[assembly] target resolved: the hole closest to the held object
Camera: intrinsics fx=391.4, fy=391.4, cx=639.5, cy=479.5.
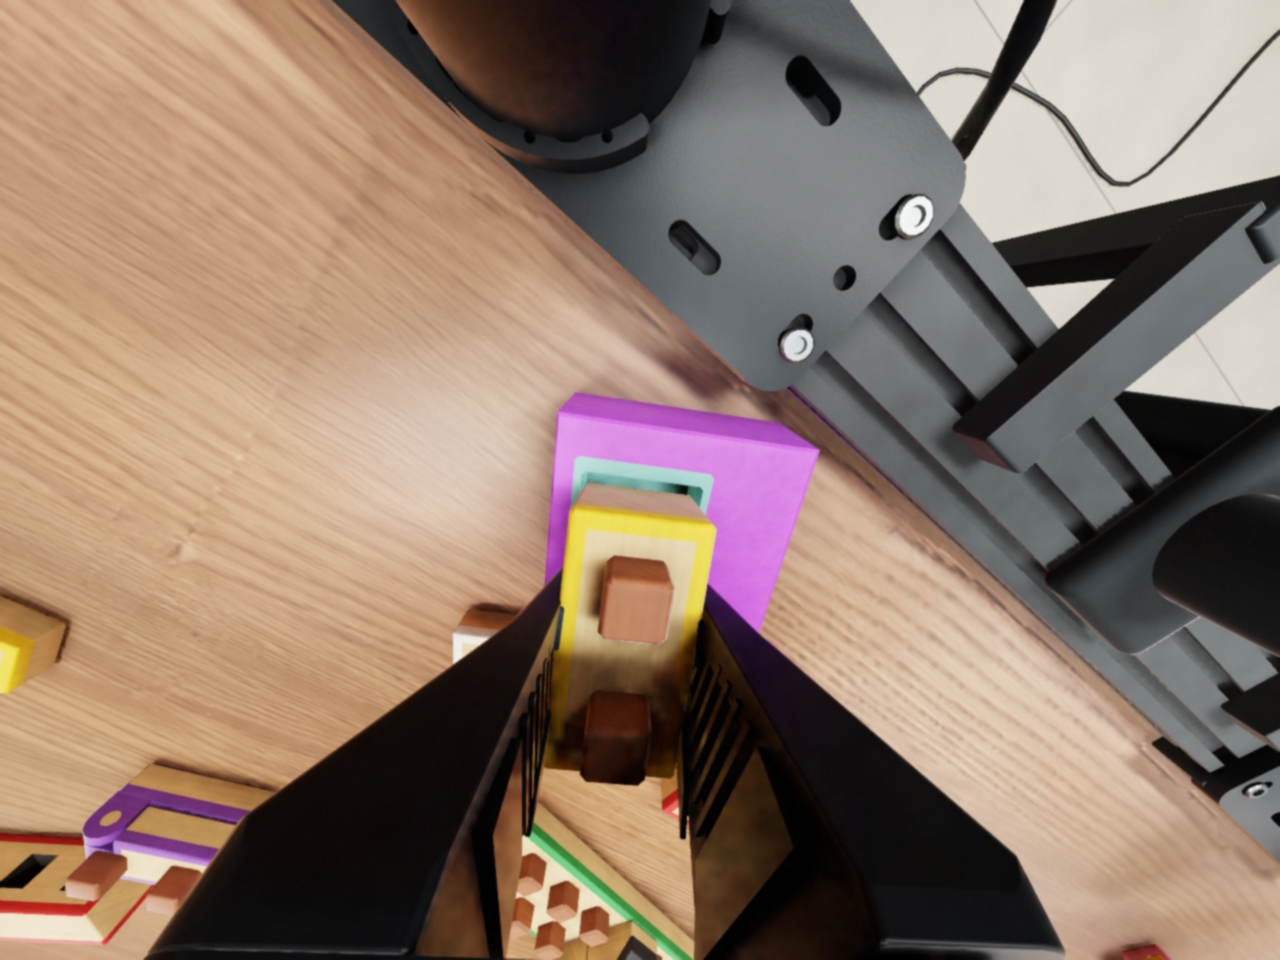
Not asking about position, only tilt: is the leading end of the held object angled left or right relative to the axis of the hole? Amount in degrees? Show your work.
Leading end at (625, 590)
30 mm back along its center line: (625, 650)
If it were straight, that would be at (622, 672)
The difference has a component of 2.4 px right
At about 4.38 px/mm, that's 2.4 / 4.38 = 0.5 mm
Its back end leans asin(0.5 / 30) = 1° that way, so its leading end points left
Final answer: left, 1 degree
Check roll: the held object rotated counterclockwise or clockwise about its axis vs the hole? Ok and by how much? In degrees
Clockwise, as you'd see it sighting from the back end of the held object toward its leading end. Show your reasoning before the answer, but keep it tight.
Across its leading end, its midline runs from (573, 585) to (676, 596)
Matched to the hole, that would run from (573, 584) to (676, 597)
So it's rolled about 1° counterclockwise
Final answer: counterclockwise, 1 degree
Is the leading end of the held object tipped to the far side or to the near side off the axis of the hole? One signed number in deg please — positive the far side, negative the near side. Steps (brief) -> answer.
If it were straight, the held object would be seen about 37° from end-on
It's seen about 26° from end-on
Its back end leans 37 - 26 = 11° to the near side, so its leading end points to the far side
Final answer: 11
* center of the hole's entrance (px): (627, 576)
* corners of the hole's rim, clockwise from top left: (581, 470), (704, 487), (664, 661), (563, 651)
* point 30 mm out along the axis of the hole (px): (625, 647)
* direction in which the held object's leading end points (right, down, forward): [-0.04, -0.17, 0.98]
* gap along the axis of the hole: 8.3 mm
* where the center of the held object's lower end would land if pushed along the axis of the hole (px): (625, 574)
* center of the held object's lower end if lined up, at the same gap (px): (626, 592)
